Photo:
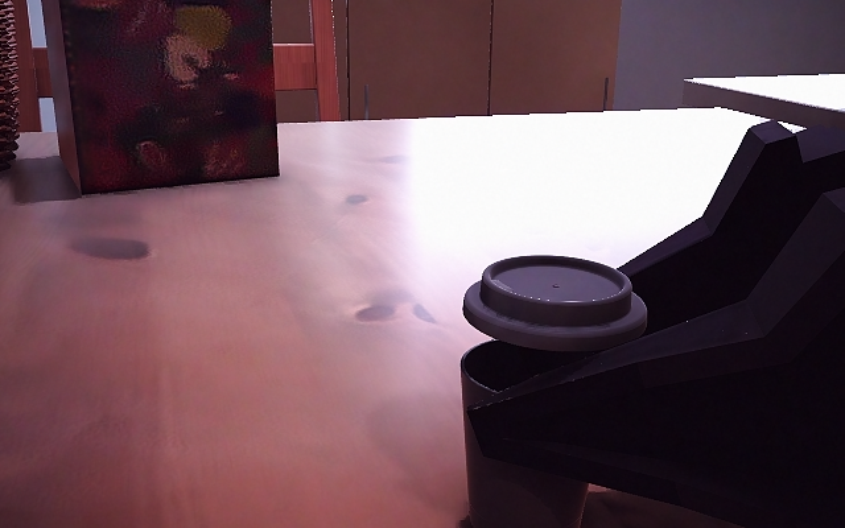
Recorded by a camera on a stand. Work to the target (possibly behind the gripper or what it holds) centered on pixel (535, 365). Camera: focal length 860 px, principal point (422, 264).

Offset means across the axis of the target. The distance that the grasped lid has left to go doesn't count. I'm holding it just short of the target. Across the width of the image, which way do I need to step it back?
To the left.
